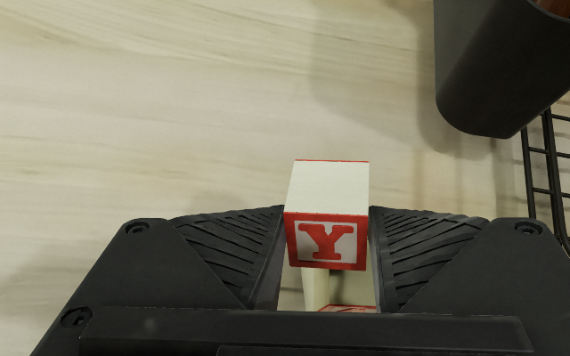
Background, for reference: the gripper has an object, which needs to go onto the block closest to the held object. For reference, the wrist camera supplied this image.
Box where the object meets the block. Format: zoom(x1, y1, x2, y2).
zoom(200, 130, 420, 350)
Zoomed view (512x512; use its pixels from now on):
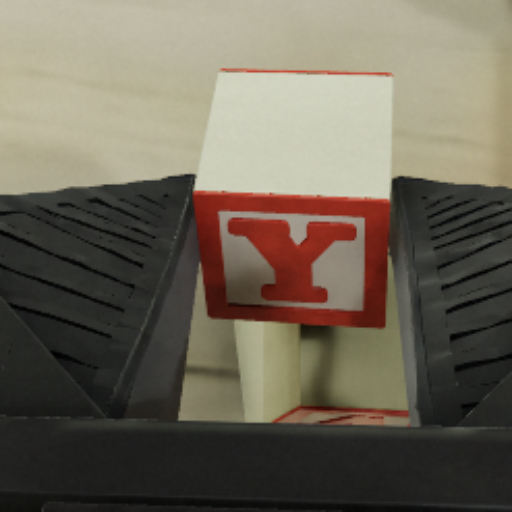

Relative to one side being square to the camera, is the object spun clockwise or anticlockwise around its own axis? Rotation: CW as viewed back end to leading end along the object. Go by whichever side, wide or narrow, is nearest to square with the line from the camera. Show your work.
Across its leading end, its midline runs from (219, 251) to (387, 260)
Square to the camera, that would run from (218, 257) to (387, 253)
So it's rolled about 6° clockwise
Answer: Clockwise

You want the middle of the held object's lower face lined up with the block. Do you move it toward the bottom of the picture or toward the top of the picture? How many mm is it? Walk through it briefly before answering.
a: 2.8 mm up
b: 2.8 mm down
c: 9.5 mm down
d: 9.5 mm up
Leading end at (302, 255), block at (376, 329)
Gap along the axis ≈ 13.0 mm
Pushed straight on, it lands at (284, 274)
Its miss has a component of 51.1 px toward the top of the picture
Scale that way ≈ 5.4 px/mm
Offset = 51.1 / 5.4 = 9.5 mm
Answer: c

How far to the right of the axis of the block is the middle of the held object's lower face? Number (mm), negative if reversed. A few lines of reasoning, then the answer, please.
Leading end at (302, 255), block at (376, 329)
Gap along the axis ≈ 13.0 mm
Pushed straight on, it lands at (284, 274)
Its miss has a component of 89.9 px to the left
Scale that way ≈ 5.29 px/mm
Offset = 89.9 / 5.29 = 17.0 mm
Answer: -17.0

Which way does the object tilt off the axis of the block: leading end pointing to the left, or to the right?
Right

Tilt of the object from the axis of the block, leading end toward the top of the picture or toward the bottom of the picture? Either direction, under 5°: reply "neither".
Down

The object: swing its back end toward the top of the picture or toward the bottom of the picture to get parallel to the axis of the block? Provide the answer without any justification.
Down

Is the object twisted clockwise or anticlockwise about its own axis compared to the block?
Clockwise

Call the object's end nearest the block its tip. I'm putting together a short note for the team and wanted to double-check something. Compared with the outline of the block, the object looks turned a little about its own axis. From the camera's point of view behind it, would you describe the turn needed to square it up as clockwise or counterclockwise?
Counterclockwise

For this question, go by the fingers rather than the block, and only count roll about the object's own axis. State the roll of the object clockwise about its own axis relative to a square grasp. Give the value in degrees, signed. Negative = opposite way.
4
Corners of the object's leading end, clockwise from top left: (229, 191), (389, 198), (385, 329), (207, 318)
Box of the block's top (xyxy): [297, 243, 458, 418]
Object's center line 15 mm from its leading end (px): (300, 193)
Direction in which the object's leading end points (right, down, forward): [0.08, 0.76, 0.65]
